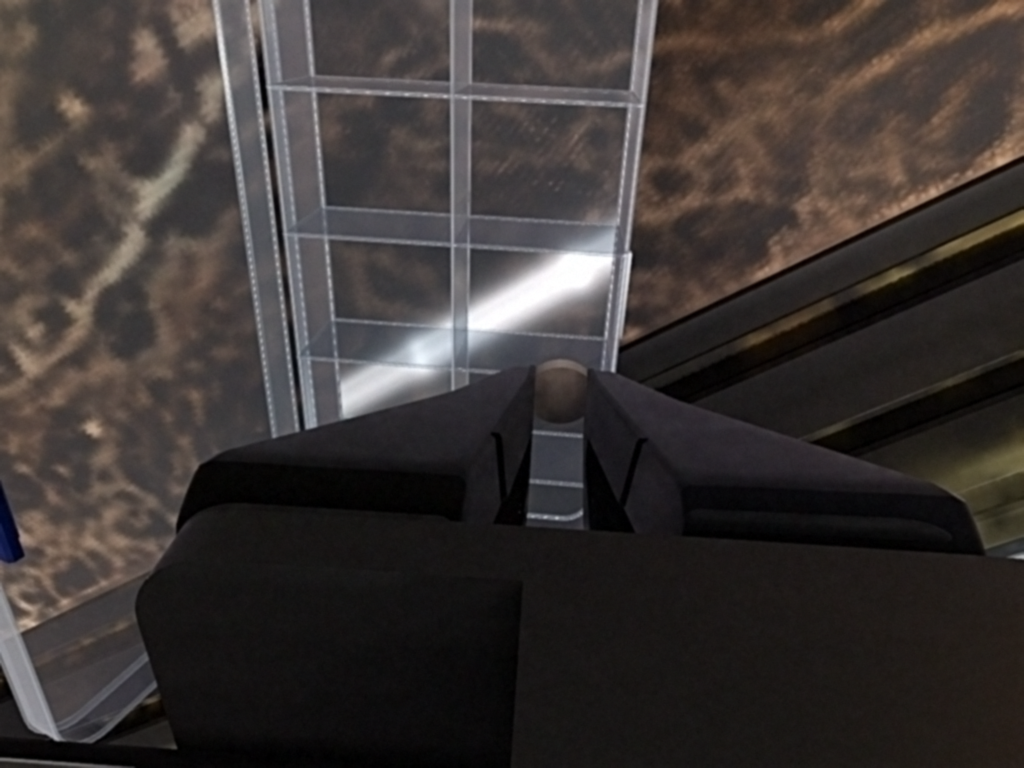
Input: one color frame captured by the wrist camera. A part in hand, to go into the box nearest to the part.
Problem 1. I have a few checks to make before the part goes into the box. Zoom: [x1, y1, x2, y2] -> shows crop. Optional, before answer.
[420, 180, 780, 540]
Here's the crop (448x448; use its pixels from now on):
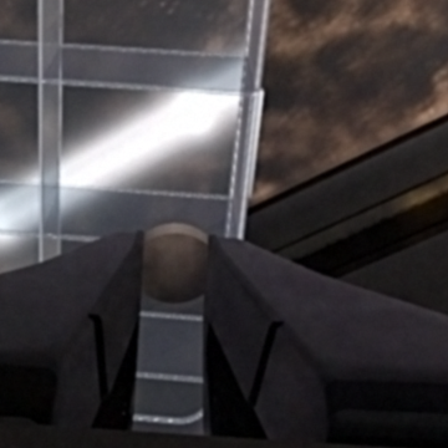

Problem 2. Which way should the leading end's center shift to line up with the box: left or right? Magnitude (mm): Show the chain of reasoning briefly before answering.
Leading end at x=174, y=254, box at x=142, y=167
Gap along the axis ≈ 11.2 mm
Pushed straight in, it lands at x=176, y=220
Its miss has a component of 40.4 px right
Scale that way ≈ 6.64 px/mm
Offset = 40.4 / 6.64 = 6.1 mm
Final answer: Left, 6.1 mm

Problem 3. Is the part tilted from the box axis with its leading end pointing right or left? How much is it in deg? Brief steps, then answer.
Leading end at x=174, y=254
10 mm back along its center line: x=175, y=297
If it were straight, that would be at x=171, y=289
The difference has a component of 4.7 px right
At about 7.58 px/mm, that's 4.7 / 7.58 = 0.6 mm
Its rear end leans asin(0.6 / 10) = 3° that way, so its leading end points left
Final answer: Left, 3°

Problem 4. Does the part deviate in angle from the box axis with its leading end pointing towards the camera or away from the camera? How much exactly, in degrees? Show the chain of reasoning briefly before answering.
If it were straight, the part would be seen about 28° from end-on
It's seen about 35° from end-on
Its rear end leans 35 - 28 = 7° away from the camera, so its leading end points towards the camera
Final answer: Towards, 7°

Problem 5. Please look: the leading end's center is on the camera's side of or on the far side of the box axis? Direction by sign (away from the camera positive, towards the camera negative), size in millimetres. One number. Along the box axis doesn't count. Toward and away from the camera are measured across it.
7.9
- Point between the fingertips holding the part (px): x=174, y=273
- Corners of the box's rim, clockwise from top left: x=42, y=83, x=252, y=96, x=235, y=246, x=43, y=232
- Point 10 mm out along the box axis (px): x=137, y=195
